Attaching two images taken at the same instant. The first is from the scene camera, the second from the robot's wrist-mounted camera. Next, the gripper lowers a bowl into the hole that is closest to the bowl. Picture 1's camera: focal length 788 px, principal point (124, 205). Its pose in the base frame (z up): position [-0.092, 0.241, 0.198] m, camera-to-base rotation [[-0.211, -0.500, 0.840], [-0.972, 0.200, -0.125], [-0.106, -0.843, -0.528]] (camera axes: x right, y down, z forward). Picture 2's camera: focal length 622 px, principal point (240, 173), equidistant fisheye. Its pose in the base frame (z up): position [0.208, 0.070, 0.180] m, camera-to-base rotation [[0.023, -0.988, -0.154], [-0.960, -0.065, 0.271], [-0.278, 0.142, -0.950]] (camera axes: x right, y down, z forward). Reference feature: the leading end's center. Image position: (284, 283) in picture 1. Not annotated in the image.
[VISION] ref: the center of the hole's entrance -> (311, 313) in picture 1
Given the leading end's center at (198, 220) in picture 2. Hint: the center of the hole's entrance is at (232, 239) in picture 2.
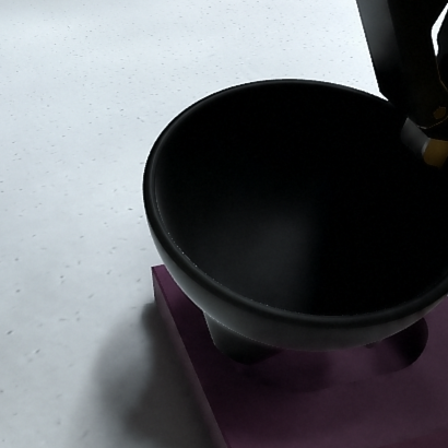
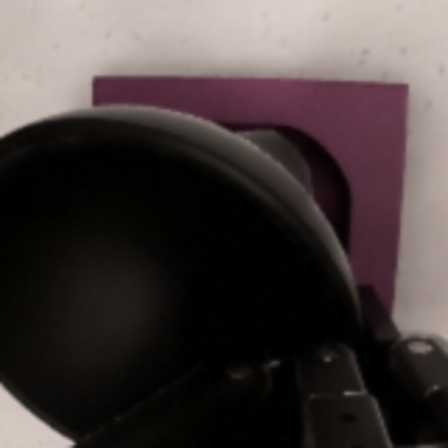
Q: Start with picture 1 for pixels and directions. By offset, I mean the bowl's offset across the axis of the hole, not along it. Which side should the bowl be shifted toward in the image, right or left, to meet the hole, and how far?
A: Right, 11 mm
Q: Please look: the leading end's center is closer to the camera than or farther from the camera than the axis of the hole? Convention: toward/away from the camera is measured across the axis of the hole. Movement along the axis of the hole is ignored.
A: farther
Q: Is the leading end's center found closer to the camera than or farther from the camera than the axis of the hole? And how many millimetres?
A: farther, 5 mm
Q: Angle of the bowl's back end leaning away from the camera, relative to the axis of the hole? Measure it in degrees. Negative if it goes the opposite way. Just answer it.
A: -16
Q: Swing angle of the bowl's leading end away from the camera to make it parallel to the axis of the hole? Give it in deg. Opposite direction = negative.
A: -16
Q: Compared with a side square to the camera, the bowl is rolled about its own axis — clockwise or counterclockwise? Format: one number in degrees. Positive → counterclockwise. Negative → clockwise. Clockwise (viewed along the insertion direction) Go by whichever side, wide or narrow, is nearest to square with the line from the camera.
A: +27
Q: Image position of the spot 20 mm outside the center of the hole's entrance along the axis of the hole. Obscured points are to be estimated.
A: (312, 276)
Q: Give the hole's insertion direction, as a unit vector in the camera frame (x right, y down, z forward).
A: [0.11, 0.84, 0.53]
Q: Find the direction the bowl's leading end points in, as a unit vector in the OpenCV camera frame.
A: [0.01, 0.66, 0.75]
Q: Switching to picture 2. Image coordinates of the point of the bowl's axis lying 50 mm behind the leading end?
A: (143, 310)
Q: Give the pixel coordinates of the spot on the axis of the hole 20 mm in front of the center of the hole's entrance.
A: (214, 254)
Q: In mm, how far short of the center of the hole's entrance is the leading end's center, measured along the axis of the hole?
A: 12 mm
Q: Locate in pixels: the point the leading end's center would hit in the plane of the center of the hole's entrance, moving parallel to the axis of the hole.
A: (210, 213)
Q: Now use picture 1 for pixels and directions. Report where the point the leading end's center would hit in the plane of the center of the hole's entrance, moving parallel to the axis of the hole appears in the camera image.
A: (284, 305)
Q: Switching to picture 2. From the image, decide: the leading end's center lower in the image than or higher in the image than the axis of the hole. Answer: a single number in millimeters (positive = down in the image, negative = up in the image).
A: -9
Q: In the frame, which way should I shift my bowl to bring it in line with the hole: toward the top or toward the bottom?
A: bottom
